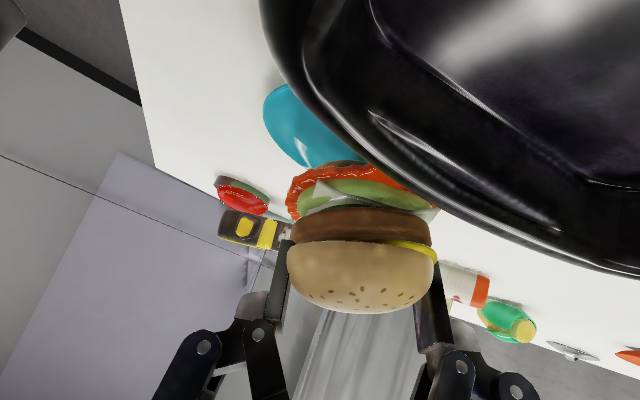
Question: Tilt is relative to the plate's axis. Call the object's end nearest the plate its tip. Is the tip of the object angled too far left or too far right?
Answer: Too far left

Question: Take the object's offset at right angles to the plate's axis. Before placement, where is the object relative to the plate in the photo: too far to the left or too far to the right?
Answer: It's too far to the right.

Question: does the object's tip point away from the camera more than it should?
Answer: yes

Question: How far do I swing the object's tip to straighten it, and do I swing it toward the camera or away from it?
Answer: 10°, toward the camera

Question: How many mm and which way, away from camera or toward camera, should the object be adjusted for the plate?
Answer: 12.9 mm toward the camera.
